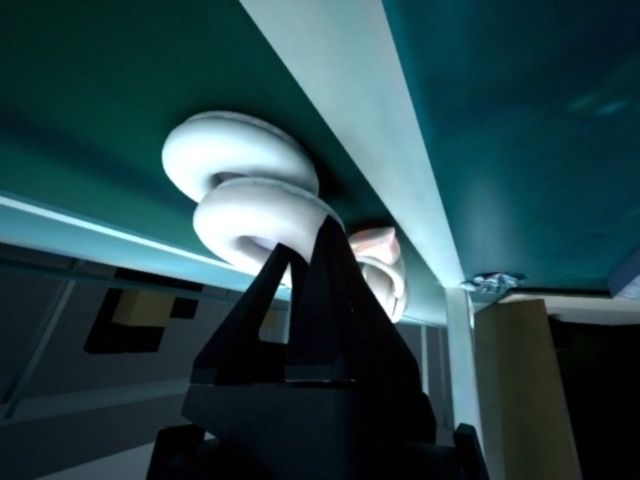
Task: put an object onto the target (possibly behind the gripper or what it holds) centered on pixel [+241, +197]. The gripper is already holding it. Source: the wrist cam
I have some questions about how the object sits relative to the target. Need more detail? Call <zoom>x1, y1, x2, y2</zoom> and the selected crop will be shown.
<zoom>60, 20, 400, 360</zoom>
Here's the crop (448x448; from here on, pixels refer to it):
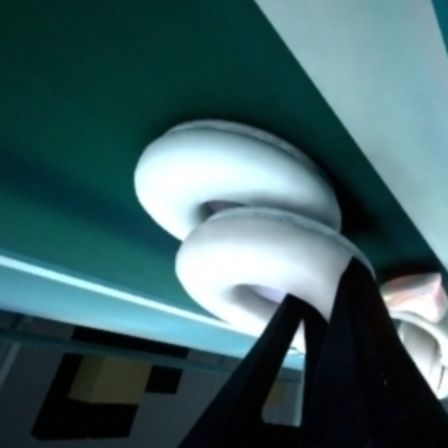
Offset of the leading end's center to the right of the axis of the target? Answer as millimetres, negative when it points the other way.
28
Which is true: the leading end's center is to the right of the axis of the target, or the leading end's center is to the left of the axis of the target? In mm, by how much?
28 mm right
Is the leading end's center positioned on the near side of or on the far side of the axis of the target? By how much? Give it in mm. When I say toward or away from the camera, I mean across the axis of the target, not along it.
2 mm to the far side
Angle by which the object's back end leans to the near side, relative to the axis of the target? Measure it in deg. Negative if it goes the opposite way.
7
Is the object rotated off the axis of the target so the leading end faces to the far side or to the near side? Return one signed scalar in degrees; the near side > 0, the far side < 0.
-7
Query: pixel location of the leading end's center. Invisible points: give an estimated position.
(289, 269)
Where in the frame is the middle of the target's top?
(239, 234)
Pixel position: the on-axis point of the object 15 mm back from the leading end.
(281, 294)
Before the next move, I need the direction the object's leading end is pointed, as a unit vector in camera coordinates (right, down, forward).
[0.20, -0.86, 0.47]
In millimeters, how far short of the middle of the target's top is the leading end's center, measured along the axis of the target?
11 mm
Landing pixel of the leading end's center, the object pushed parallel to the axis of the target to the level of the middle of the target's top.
(293, 249)
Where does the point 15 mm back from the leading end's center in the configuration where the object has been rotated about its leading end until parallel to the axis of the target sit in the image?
(284, 296)
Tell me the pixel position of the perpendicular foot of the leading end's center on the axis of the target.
(233, 254)
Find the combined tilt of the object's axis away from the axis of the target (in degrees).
10
